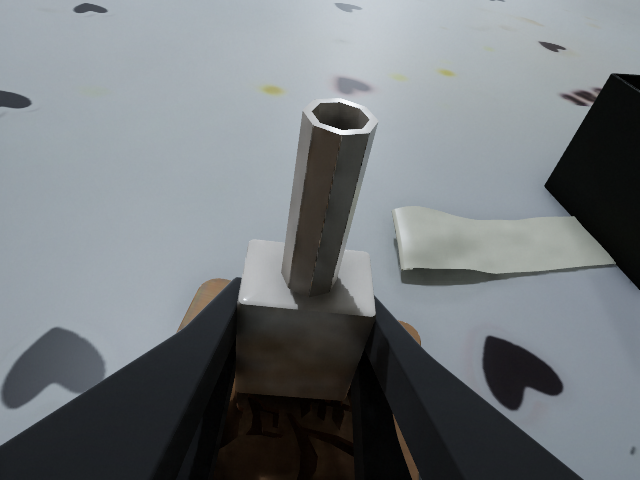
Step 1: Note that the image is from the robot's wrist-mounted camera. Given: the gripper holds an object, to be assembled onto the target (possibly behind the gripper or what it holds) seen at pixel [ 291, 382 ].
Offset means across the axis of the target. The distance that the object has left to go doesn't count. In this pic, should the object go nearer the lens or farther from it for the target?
Nearer
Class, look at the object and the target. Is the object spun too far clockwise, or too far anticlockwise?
anticlockwise
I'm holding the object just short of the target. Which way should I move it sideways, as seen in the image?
Right.
